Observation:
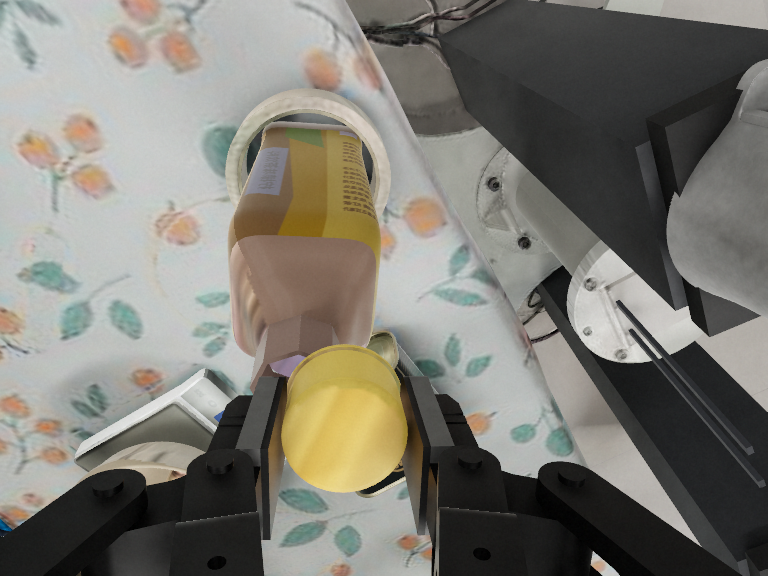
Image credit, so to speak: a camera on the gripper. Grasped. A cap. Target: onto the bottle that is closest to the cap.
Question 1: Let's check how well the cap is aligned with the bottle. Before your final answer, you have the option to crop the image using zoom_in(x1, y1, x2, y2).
zoom_in(210, 260, 490, 540)
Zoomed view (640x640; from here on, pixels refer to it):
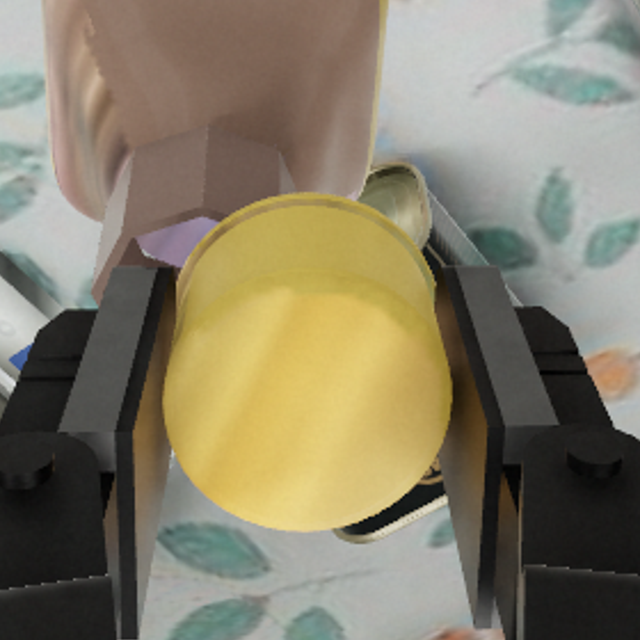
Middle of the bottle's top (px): (201, 295)
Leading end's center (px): (306, 318)
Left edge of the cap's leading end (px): (170, 318)
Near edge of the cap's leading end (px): (309, 191)
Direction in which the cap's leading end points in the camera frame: [-0.08, -0.24, 0.97]
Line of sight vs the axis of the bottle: 40 degrees
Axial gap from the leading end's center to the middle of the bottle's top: 5.6 mm
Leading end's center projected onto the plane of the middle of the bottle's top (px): (304, 288)
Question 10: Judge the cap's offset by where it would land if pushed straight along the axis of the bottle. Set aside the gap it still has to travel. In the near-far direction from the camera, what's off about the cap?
It's too near the camera.
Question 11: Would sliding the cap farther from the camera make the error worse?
No
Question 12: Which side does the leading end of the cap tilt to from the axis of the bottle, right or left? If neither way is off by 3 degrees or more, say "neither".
neither
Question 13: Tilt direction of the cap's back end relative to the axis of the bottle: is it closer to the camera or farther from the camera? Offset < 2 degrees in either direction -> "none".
Closer
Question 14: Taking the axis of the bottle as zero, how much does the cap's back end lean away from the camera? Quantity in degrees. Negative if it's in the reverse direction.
-15
